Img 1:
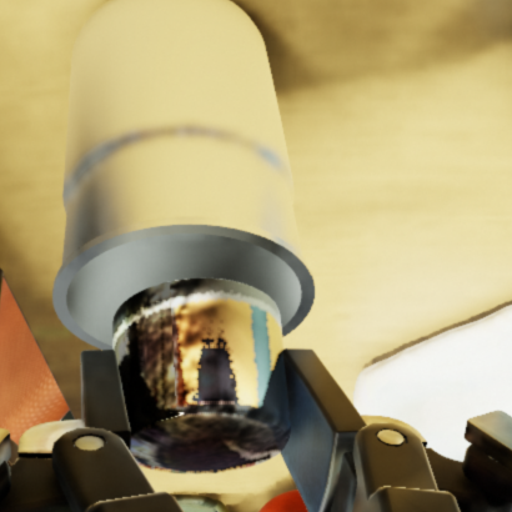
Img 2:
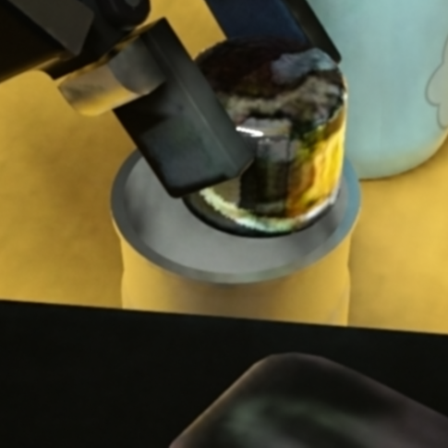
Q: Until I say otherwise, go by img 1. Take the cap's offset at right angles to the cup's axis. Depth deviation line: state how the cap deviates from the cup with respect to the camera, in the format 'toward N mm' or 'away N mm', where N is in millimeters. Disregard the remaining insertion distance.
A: away 4.8 mm
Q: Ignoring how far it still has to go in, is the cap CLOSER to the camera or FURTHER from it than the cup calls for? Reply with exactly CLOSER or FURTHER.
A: FURTHER
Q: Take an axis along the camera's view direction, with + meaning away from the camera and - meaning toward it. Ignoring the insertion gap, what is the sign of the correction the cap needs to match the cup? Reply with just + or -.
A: -
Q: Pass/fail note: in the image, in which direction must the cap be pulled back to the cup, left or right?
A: Left
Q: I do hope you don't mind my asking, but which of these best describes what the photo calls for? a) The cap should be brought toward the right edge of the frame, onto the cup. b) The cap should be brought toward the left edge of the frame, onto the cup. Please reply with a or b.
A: b
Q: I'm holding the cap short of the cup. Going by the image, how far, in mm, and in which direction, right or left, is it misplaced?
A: 2.6 mm, right
